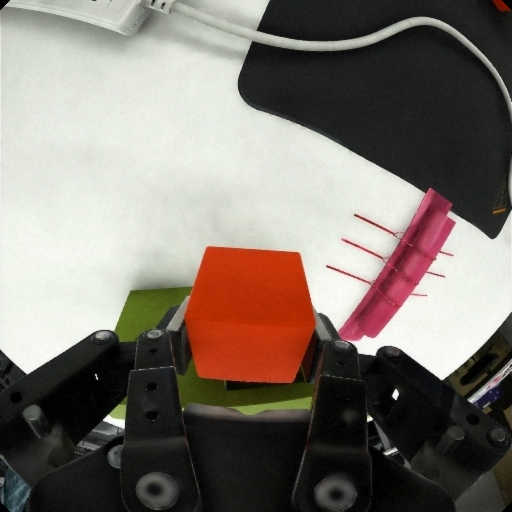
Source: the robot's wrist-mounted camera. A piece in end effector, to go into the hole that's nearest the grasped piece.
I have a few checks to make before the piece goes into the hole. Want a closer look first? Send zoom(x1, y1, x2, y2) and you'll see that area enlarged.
zoom(120, 230, 370, 480)
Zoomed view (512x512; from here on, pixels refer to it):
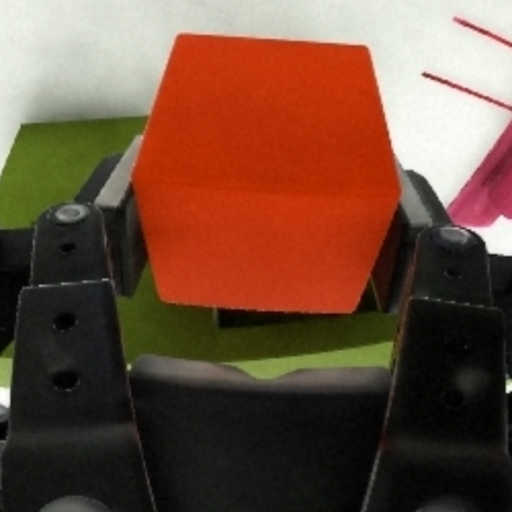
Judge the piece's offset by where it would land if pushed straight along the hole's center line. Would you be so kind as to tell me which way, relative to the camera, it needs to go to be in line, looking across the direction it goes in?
Away from the camera
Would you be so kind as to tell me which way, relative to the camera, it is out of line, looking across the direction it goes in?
Toward the camera
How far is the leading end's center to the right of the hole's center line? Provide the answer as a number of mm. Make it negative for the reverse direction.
-9
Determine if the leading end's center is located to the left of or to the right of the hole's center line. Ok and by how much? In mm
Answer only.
left, 9 mm
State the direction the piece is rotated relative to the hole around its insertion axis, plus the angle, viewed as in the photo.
clockwise, 7°
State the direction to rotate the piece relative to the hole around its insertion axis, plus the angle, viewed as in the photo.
counterclockwise, 7°
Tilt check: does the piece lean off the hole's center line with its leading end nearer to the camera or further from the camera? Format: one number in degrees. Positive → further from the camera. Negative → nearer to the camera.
1
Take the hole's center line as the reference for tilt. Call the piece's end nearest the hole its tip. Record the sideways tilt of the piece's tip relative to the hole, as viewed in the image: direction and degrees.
Left, 6°
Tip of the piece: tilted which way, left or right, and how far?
6° to the left
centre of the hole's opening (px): (291, 251)
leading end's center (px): (260, 234)
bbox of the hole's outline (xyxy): [210, 184, 388, 329]
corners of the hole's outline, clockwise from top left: (210, 198), (353, 184), (388, 308), (213, 329)
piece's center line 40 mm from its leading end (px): (268, 131)
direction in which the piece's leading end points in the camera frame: [-0.07, 0.83, 0.56]
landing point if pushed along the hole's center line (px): (264, 270)
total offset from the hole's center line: 11 mm
